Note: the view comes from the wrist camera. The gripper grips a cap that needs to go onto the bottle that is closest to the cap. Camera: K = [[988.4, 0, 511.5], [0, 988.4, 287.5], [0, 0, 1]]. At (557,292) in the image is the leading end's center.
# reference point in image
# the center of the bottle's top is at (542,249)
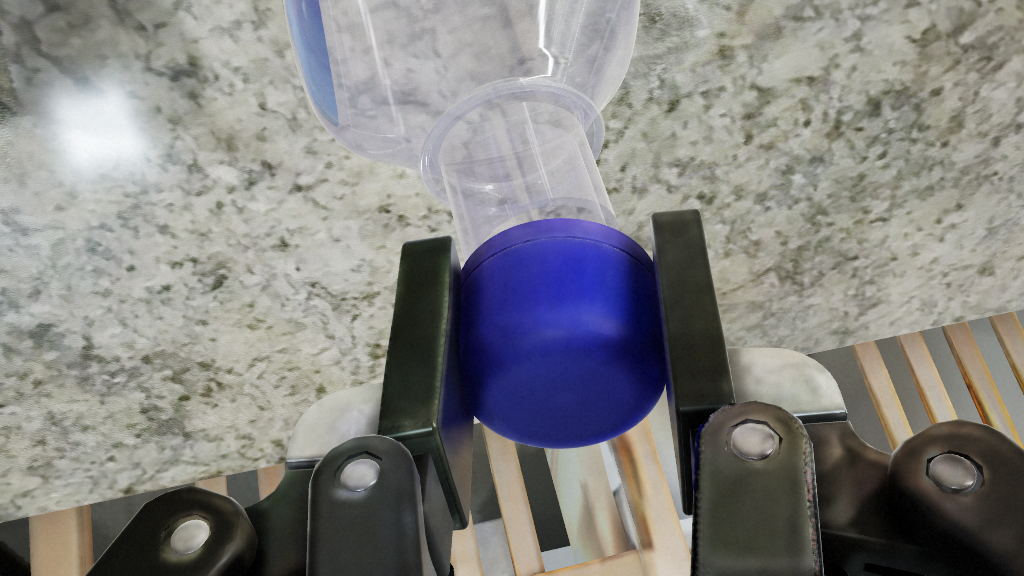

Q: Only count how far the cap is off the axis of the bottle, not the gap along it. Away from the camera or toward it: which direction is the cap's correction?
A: Away from the camera.
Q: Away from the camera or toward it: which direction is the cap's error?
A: Toward the camera.
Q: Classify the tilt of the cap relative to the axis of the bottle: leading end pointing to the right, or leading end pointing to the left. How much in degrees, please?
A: 10° right
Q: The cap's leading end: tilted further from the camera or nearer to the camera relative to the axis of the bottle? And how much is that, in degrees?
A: 13° further
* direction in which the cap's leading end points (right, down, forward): [-0.01, -0.72, 0.70]
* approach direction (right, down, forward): [-0.23, -0.81, 0.55]
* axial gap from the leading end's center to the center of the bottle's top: 10.2 mm
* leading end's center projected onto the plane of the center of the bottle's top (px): (541,240)
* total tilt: 16°
